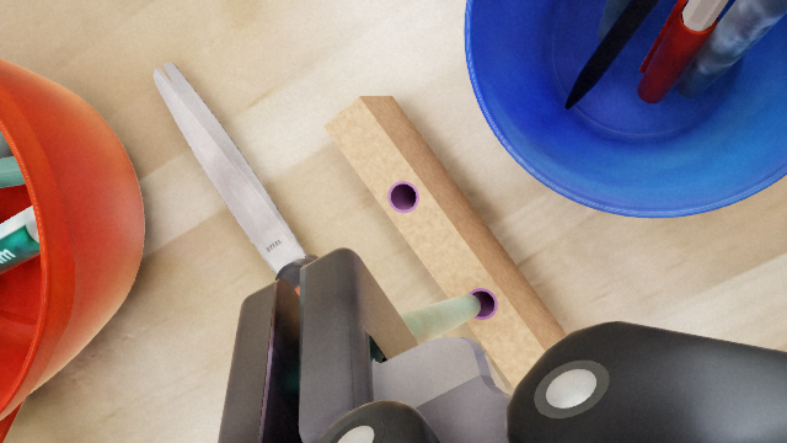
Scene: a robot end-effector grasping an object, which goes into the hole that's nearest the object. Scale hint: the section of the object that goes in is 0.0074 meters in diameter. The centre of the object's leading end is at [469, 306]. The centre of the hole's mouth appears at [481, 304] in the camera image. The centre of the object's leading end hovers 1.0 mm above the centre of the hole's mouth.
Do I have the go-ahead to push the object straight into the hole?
Not yet. Swing the object's tail end 12° toward the bottom of the picture, pivoting on its leading end. Shift the object 3.6 mm right and 0.7 mm toward the top of the picture. Then push it straight in.
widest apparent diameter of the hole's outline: 27 px
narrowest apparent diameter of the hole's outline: 25 px
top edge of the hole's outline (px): [481, 290]
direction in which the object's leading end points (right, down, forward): [0.22, 0.05, 0.97]
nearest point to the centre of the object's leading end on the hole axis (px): [480, 304]
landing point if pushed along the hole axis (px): [469, 305]
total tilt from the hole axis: 12°
